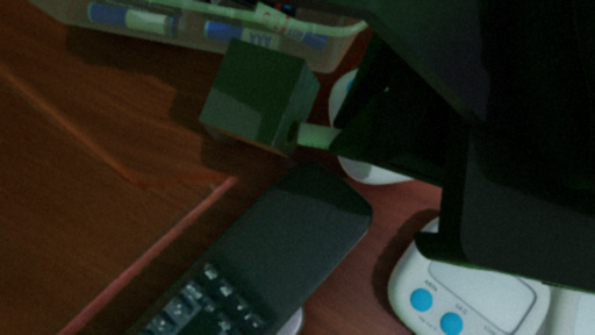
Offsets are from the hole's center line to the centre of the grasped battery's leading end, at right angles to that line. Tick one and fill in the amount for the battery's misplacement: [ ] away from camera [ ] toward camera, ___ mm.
Away from camera, 3.2 mm

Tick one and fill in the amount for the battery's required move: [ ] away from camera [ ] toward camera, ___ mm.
Toward camera, 3.2 mm

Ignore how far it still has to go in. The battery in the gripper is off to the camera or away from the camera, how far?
Away from the camera, 3.2 mm.

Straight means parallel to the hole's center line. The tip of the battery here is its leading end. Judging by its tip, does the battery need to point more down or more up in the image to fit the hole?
up

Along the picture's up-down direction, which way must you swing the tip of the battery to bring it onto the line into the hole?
Upward

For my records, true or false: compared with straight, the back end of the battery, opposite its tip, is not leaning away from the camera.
False

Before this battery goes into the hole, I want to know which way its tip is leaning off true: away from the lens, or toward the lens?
Toward the lens
